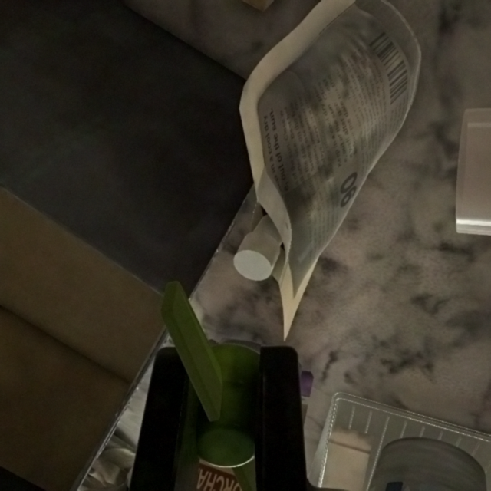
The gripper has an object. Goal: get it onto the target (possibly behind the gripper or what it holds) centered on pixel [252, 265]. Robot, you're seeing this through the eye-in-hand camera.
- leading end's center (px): (230, 367)
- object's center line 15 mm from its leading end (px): (225, 424)
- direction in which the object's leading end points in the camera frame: [0.03, -0.55, 0.84]
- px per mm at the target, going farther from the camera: 2.8
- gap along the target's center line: 26.9 mm
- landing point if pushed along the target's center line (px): (268, 283)
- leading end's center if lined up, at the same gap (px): (210, 348)
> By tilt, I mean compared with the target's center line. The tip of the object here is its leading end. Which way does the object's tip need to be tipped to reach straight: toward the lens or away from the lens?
Toward the lens, by 14°.
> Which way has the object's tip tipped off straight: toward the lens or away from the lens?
Away from the lens, by 14°.
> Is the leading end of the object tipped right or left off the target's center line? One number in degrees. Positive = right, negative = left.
-14
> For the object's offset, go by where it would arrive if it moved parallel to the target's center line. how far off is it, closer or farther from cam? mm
farther, 3.2 mm
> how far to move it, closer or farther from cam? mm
closer, 3.2 mm
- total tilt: 20 degrees
